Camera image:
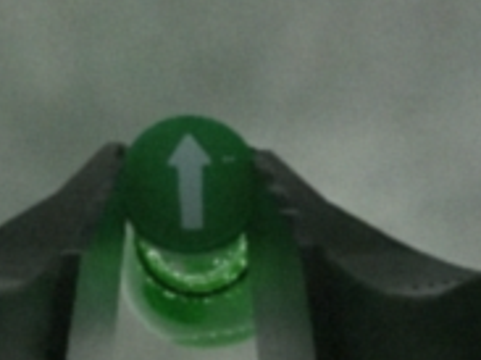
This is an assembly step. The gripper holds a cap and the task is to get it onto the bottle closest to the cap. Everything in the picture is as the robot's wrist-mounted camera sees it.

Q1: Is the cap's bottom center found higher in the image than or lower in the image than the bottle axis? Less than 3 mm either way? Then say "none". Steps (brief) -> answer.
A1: Bottom at (188, 193), bottle at (194, 227)
Gap along the axis ≈ 2.6 mm
Pushed straight on, it lands at (189, 195)
Its miss has a component of 32.0 px up in the image
Scale that way ≈ 4.37 px/mm
Offset = 32.0 / 4.37 = 7.3 mm
Answer: higher
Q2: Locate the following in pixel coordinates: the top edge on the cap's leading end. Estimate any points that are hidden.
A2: (188, 128)
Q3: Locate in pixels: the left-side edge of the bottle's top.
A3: (138, 227)
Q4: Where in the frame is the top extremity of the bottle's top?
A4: (194, 173)
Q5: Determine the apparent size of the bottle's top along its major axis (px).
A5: 111
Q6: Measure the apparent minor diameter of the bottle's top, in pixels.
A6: 107
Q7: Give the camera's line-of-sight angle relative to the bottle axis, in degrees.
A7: 9
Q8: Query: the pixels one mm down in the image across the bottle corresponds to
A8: 4.4
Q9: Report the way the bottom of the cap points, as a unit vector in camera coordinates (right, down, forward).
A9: [-0.03, 0.38, 0.92]
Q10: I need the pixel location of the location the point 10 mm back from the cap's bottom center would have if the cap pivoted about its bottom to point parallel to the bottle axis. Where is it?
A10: (185, 183)
